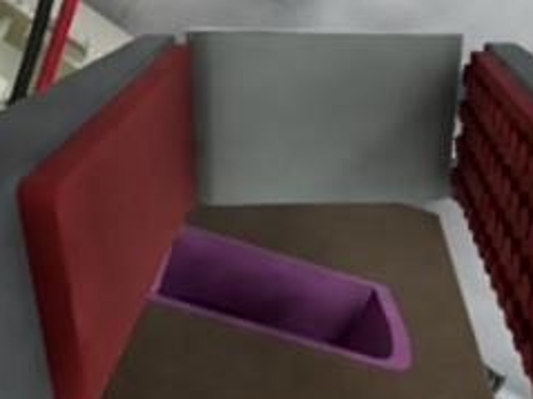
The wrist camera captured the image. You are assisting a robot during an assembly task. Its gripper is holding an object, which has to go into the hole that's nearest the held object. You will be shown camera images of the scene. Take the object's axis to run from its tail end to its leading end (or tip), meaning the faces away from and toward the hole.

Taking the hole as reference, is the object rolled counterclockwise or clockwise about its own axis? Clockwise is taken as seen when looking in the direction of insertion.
counterclockwise
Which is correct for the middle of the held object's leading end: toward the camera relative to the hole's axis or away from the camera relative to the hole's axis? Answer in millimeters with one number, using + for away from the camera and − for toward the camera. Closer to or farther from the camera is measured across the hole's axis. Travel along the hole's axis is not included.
-1
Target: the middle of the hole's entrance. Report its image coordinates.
(275, 290)
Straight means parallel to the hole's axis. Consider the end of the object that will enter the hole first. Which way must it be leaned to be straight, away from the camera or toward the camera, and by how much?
Away from the camera, 8°
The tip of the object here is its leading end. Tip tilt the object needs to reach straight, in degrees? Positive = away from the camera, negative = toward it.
+8°
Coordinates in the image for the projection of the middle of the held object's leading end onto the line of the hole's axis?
(319, 186)
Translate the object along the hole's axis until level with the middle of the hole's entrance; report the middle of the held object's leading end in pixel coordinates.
(275, 292)
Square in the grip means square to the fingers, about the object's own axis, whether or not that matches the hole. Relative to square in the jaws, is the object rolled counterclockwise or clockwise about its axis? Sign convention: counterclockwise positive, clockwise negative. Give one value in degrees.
9
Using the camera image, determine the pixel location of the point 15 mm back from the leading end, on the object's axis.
(320, 94)
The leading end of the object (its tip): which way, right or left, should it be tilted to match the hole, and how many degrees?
Left, 20°
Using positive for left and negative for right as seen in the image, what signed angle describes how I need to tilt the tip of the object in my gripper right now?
20°
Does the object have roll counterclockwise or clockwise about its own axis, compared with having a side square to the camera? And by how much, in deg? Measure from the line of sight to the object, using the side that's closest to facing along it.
8° counterclockwise
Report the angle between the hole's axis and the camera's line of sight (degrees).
56
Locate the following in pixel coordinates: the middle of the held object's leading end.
(318, 188)
